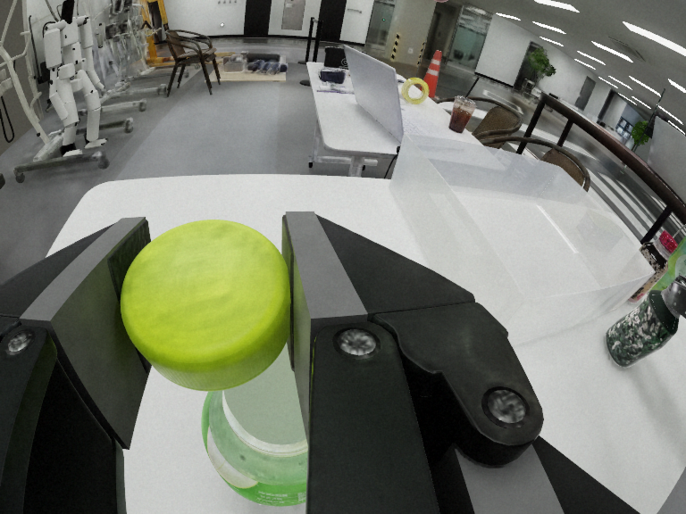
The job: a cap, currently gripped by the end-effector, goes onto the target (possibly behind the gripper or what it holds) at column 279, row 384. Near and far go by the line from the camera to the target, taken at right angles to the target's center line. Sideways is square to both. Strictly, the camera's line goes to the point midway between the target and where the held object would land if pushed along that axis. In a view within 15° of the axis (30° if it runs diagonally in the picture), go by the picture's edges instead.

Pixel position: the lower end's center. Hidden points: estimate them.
(212, 313)
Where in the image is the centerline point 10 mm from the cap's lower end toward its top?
(200, 282)
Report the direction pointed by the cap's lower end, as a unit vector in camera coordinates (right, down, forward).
[-0.16, 0.66, 0.74]
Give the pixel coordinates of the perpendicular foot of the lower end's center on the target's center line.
(277, 351)
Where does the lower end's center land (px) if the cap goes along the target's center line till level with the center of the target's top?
(227, 353)
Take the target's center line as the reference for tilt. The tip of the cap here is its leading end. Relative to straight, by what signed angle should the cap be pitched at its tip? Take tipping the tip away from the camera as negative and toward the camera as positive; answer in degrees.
+2°
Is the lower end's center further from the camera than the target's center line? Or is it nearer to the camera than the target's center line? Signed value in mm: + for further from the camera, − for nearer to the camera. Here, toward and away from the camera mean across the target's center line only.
10.6
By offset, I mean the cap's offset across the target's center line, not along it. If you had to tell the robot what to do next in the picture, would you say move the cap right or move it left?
I'd say move it right.
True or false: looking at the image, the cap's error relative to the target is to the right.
False
